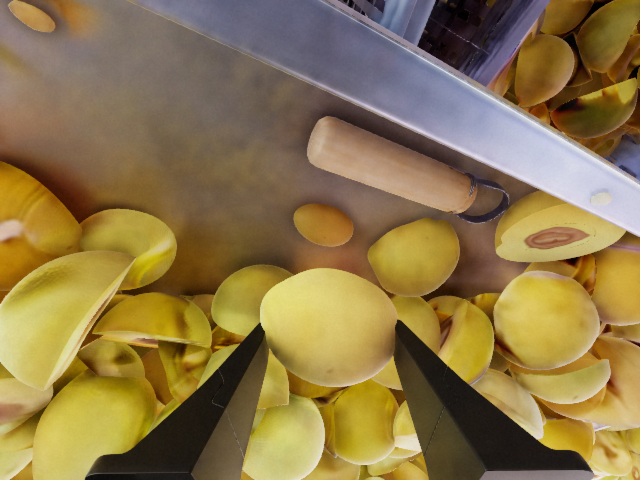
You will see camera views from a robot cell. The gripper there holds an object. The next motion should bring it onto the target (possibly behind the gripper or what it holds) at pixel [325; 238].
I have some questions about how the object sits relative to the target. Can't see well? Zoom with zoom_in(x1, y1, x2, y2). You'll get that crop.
zoom_in(200, 200, 420, 420)
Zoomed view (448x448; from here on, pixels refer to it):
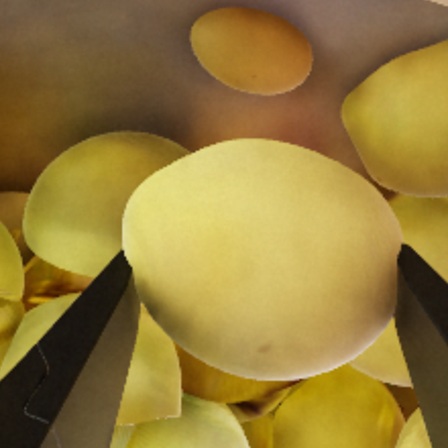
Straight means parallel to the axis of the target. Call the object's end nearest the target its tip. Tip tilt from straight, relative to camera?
15° away from the camera.
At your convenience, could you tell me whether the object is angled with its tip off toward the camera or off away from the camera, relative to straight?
Away
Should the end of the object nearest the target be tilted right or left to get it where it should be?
left
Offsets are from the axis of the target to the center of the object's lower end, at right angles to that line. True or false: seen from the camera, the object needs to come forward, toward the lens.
True
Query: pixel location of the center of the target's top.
[256, 77]
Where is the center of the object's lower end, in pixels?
[265, 246]
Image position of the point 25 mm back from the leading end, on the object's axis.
[271, 334]
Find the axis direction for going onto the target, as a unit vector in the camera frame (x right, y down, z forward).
[-0.11, -0.71, 0.70]
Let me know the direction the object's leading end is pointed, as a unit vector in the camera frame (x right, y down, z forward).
[-0.03, -0.51, 0.86]
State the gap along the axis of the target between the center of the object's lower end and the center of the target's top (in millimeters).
53.3 mm
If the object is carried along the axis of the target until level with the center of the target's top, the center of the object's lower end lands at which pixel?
[242, 89]
